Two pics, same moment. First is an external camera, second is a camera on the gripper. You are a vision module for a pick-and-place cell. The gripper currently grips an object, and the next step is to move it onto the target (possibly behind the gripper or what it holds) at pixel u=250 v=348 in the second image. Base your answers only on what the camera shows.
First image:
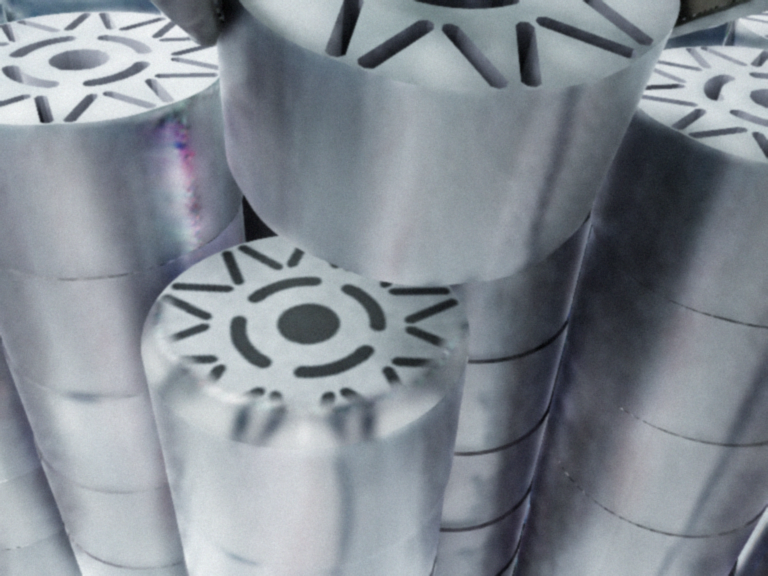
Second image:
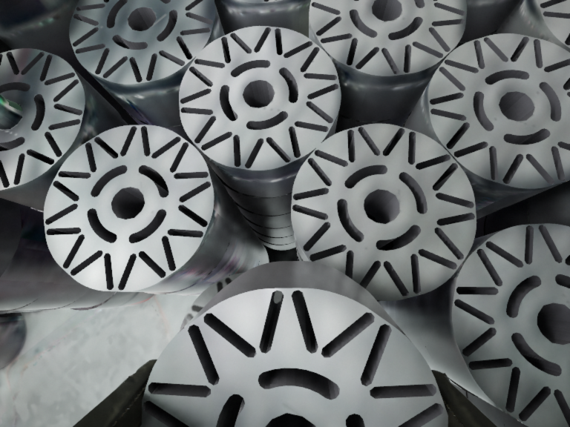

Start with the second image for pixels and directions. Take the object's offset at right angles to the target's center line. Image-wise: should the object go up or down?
Down
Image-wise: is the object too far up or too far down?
Too far up
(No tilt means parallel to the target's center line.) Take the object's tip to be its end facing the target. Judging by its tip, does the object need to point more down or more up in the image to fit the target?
down
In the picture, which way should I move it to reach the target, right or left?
left
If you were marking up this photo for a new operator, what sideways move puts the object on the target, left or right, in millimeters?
Left, 22.7 mm
